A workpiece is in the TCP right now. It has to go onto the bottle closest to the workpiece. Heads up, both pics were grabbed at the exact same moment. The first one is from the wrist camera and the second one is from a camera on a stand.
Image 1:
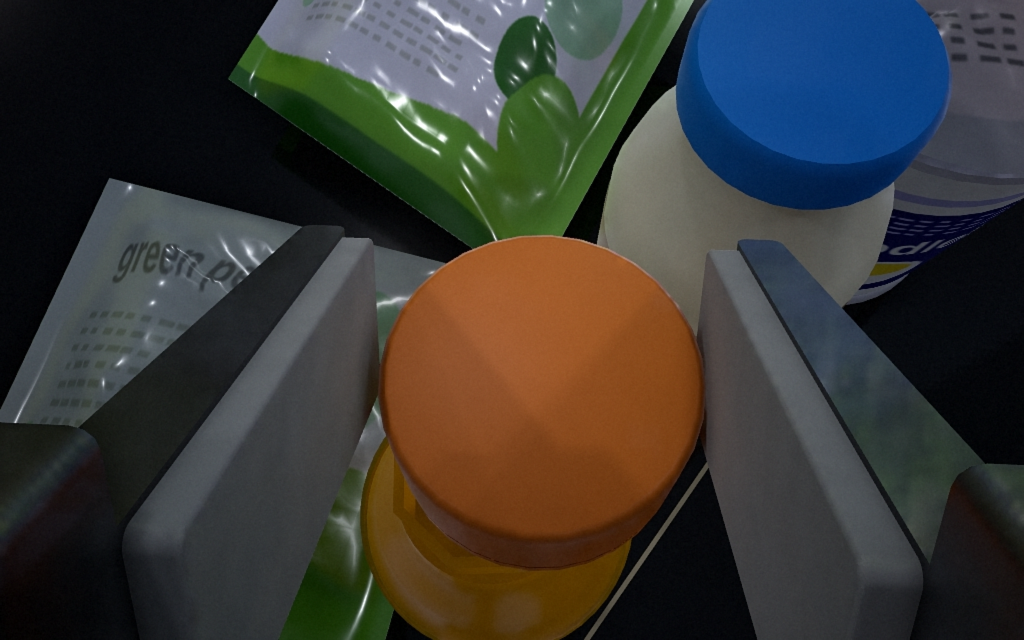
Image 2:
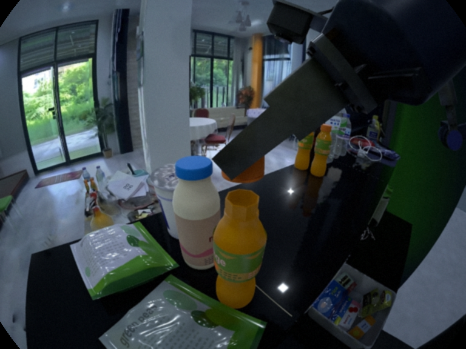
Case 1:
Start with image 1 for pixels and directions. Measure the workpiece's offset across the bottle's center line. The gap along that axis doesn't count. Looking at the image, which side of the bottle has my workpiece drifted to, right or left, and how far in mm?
Right, 7 mm

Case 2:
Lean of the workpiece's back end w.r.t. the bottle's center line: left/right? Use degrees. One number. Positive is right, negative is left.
0

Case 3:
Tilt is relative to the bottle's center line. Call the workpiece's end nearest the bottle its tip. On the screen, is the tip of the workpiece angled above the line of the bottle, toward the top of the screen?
No

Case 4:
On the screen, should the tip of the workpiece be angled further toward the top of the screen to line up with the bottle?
Yes

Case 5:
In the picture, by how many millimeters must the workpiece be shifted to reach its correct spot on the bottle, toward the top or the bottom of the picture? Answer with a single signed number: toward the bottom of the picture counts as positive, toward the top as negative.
+2 mm

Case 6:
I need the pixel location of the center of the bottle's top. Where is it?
(487, 469)

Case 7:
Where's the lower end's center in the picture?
(539, 426)

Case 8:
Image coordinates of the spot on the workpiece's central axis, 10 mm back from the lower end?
(540, 399)

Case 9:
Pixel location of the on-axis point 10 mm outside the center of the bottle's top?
(484, 455)

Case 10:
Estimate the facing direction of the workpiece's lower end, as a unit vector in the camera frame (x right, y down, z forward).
[0.02, 0.40, 0.92]

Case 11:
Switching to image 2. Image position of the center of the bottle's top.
(242, 197)

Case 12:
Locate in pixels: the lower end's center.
(242, 173)

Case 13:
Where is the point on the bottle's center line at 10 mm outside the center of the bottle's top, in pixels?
(243, 186)

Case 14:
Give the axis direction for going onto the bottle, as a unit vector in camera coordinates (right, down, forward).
[-0.03, 0.90, 0.44]

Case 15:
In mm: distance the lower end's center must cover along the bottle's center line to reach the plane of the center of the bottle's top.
17 mm

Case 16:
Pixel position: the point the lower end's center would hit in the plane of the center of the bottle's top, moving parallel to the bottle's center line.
(241, 192)

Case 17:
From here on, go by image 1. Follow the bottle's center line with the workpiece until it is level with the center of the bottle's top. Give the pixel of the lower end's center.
(537, 454)
